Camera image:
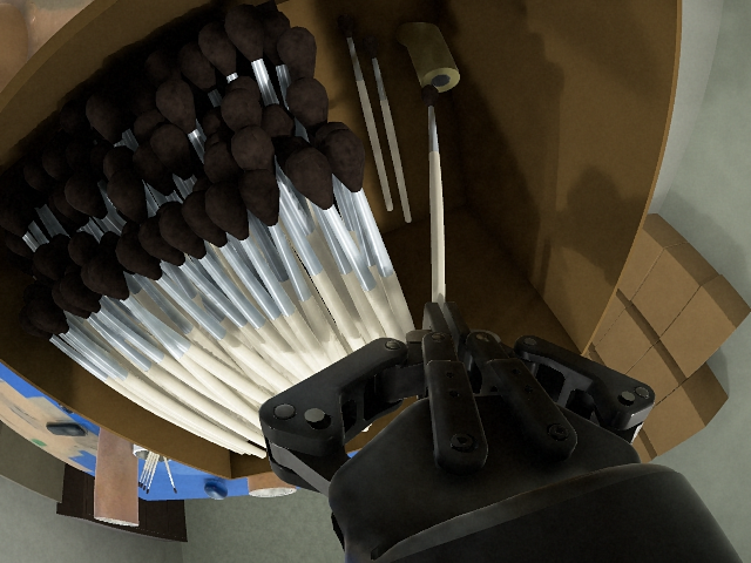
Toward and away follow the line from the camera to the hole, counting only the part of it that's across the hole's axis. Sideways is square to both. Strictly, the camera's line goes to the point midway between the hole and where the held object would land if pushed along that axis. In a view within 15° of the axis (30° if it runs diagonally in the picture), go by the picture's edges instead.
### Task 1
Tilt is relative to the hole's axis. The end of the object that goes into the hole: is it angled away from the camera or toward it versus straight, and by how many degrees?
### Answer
Away from the camera, 10°
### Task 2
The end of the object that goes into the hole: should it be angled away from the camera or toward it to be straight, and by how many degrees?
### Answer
Toward the camera, 10°
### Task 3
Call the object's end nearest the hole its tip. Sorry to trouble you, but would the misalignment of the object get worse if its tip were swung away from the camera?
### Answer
Yes
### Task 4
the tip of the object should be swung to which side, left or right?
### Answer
left
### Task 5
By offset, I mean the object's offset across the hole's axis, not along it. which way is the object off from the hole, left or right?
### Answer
left
